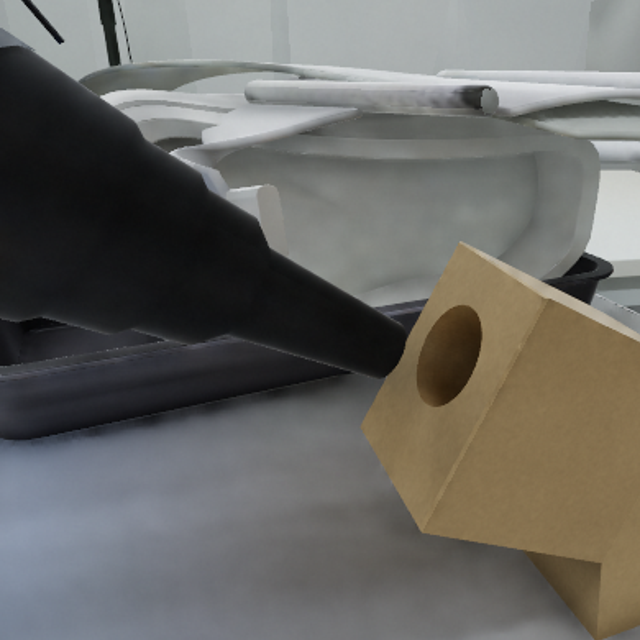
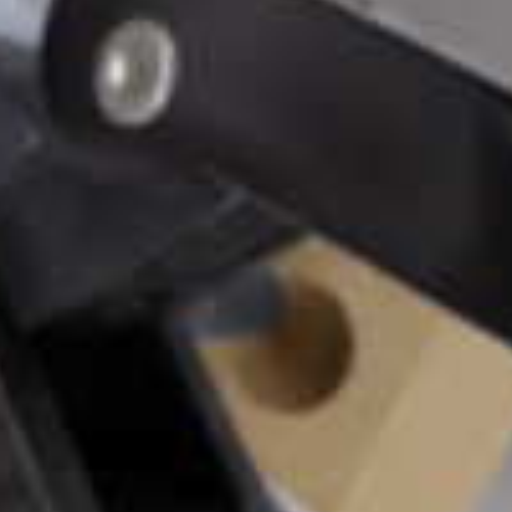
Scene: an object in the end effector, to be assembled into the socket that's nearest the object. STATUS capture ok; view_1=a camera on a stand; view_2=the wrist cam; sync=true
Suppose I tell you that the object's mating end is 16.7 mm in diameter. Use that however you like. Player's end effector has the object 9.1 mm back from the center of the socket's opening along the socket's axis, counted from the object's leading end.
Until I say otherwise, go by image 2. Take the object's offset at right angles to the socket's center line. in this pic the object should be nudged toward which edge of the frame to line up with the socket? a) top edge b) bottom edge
b
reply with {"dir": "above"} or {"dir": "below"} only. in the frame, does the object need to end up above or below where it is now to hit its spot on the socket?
{"dir": "below"}
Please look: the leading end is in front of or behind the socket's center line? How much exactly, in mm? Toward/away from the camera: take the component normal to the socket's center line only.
Behind, 2.7 mm
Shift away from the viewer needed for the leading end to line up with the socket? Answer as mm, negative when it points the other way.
-2.7
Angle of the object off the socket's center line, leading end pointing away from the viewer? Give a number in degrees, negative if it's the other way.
3
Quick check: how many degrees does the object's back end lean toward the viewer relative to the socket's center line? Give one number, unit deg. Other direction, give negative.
3
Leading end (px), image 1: (387, 350)
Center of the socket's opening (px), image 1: (447, 354)
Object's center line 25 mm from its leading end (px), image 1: (250, 292)
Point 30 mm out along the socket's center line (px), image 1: (284, 294)
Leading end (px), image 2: (251, 300)
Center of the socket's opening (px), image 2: (291, 345)
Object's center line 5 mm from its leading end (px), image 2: (234, 298)
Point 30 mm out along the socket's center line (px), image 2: (181, 314)
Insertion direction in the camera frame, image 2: [0.50, 0.32, 0.81]
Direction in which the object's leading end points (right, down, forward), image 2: [0.47, 0.25, 0.85]
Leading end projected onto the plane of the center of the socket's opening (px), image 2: (282, 310)
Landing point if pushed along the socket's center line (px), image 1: (430, 365)
